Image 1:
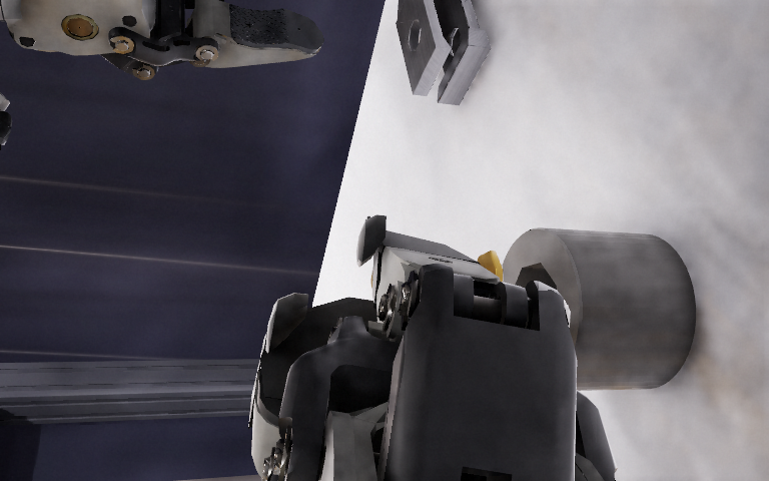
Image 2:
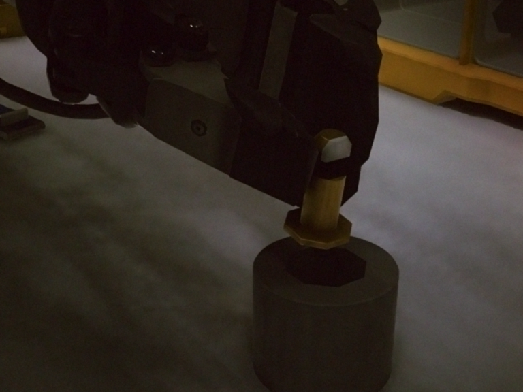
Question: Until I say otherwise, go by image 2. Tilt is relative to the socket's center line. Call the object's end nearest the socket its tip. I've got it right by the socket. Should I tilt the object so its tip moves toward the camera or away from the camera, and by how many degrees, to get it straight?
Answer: Tip toward the camera, 6°

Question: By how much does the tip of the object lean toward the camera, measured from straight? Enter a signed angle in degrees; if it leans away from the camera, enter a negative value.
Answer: -6°

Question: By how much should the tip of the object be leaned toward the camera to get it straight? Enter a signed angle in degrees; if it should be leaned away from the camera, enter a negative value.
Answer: 6°

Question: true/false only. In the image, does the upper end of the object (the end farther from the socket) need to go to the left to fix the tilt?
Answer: true

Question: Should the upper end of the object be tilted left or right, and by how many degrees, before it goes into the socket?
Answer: Left, 6 degrees

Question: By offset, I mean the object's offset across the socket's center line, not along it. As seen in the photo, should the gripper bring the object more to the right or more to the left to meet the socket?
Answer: It should bring it more to the right.

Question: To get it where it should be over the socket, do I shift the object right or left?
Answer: right

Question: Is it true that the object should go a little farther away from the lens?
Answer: Yes
